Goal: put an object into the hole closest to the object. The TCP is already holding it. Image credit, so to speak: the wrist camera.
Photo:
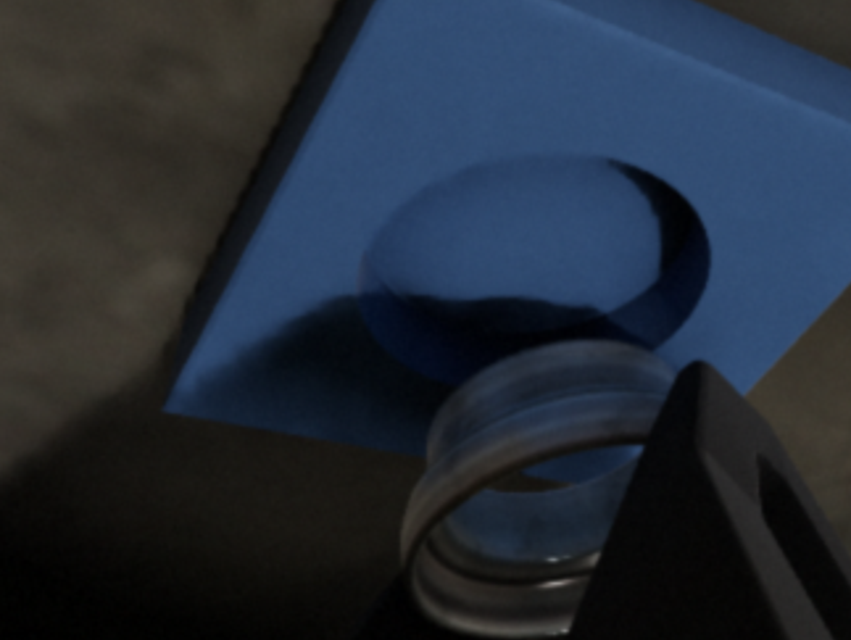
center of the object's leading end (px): (558, 422)
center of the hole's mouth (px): (539, 284)
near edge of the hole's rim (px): (525, 153)
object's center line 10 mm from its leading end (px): (572, 490)
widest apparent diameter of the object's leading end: 262 px
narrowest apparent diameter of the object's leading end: 150 px
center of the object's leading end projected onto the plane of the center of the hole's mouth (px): (552, 368)
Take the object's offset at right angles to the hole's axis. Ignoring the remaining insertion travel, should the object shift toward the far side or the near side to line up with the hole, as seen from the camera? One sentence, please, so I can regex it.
It should shift toward the near side.
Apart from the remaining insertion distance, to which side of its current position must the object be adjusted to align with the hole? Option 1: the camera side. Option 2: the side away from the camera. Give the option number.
1
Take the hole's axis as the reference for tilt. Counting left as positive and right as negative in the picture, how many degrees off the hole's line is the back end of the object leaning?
-5°
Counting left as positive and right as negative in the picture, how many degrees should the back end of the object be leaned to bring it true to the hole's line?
5°
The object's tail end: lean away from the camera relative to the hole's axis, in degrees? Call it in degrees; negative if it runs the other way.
0
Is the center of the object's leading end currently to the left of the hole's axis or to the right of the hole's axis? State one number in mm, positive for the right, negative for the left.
0.6
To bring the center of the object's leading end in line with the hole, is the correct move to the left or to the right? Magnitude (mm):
left, 0.6 mm
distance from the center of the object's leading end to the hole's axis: 17.6 mm
